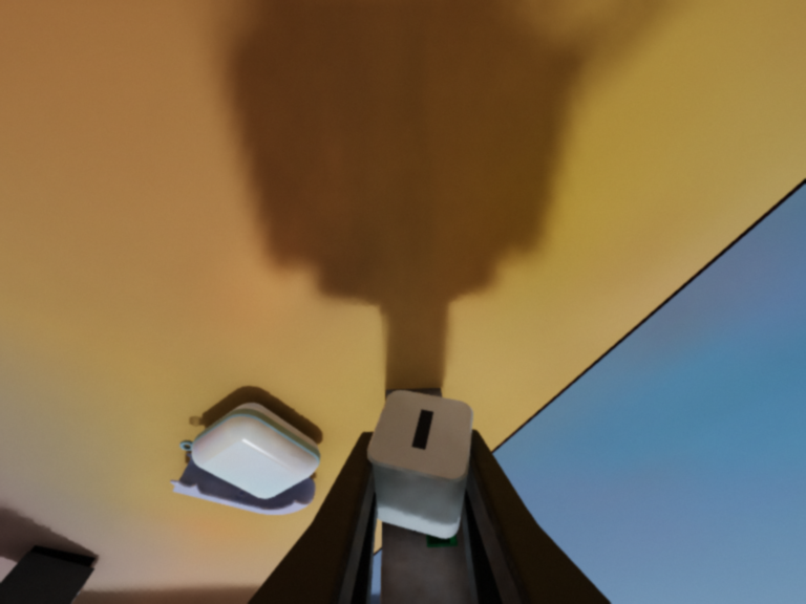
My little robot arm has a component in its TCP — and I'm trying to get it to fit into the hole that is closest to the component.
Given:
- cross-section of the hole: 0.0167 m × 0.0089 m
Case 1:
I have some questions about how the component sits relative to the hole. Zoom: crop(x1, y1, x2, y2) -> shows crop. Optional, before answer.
crop(360, 430, 530, 600)
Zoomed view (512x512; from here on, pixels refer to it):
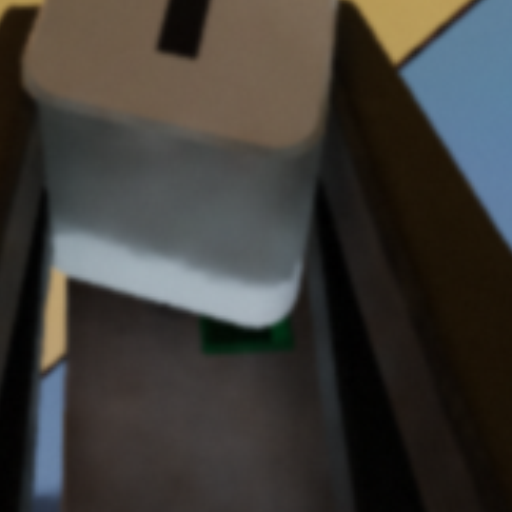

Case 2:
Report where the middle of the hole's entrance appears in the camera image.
(237, 258)

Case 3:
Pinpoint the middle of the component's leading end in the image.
(179, 250)

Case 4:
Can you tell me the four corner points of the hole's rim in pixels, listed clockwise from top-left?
(192, 185), (265, 182), (289, 341), (206, 344)

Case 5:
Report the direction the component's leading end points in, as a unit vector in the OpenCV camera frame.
[0.00, 0.86, 0.51]

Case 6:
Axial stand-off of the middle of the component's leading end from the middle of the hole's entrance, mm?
1 mm

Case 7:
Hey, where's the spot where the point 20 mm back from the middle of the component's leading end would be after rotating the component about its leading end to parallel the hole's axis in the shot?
(183, 147)

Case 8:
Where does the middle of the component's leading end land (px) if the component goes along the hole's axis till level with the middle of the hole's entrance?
(179, 255)

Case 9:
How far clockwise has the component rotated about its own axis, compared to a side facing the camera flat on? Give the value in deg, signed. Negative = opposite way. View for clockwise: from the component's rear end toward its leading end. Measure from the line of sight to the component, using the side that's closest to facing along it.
9.2

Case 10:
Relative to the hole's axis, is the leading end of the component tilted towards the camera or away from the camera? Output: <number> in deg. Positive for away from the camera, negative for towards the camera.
0.6

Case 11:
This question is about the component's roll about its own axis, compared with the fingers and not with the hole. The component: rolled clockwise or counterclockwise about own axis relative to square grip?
Clockwise

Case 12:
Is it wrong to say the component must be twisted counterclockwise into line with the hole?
No

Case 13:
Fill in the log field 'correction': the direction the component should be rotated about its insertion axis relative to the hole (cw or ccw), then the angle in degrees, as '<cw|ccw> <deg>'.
ccw 16.7

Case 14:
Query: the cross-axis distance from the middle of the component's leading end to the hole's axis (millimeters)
7
